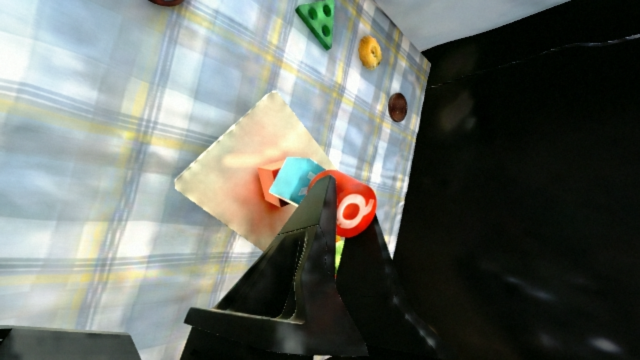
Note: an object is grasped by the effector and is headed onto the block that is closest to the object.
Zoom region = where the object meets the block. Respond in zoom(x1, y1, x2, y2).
zoom(260, 130, 380, 250)
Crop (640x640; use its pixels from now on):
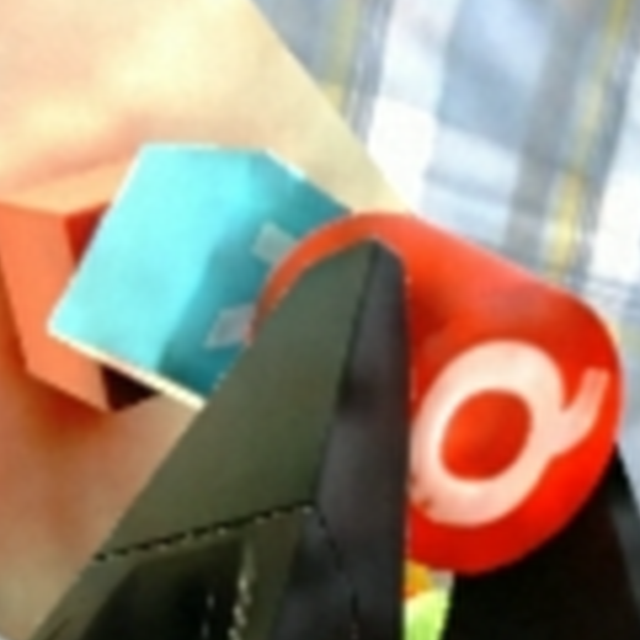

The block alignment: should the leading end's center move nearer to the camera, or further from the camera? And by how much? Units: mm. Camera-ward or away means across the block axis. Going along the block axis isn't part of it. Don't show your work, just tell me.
3.9 mm nearer

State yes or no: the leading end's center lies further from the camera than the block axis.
yes

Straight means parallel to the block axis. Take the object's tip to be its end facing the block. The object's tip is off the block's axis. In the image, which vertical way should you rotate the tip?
Down

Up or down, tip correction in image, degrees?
Down 12°
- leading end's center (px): [360, 334]
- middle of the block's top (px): [297, 311]
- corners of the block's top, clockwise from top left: [264, 144], [424, 259], [327, 466], [148, 372]
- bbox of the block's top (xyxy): [148, 144, 424, 466]
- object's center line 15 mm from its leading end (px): [430, 383]
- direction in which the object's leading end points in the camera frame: [-0.46, -0.30, 0.84]
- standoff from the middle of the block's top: 8.0 mm
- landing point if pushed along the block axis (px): [320, 324]
